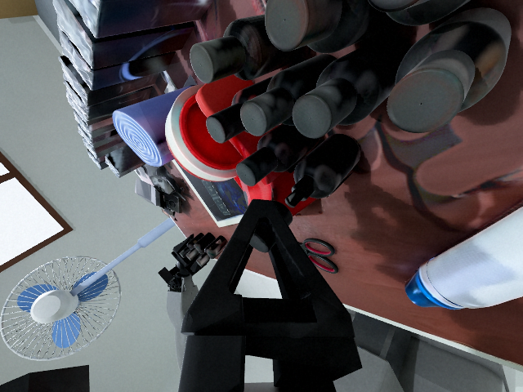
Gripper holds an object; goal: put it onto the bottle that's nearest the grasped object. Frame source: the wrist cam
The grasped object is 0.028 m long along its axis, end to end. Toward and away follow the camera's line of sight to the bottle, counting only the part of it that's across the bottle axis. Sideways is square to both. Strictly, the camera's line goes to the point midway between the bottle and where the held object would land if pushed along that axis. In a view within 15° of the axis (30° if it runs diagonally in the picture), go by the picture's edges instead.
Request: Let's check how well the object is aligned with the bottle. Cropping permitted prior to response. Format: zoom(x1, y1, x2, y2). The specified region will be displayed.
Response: zoom(240, 160, 340, 260)
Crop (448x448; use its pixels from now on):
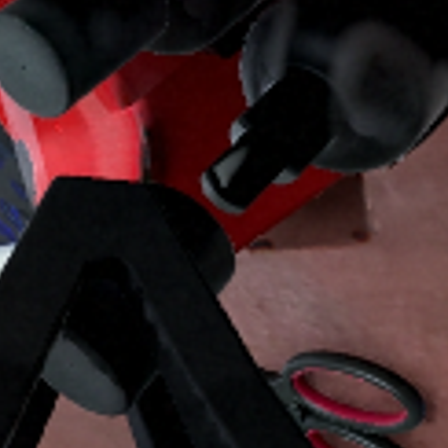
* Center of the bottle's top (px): [223, 191]
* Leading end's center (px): [178, 234]
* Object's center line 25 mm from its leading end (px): [81, 347]
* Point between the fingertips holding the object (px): [98, 222]
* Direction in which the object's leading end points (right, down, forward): [0.59, -0.59, 0.55]
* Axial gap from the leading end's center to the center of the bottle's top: 12 mm
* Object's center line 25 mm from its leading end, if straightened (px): [72, 341]
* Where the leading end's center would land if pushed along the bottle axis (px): [222, 191]

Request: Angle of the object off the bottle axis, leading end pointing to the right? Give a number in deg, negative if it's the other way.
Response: -3

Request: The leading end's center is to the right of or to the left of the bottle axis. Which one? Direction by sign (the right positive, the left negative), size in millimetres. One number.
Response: 0

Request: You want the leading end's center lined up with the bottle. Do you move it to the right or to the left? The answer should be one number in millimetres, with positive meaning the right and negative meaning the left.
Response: 0
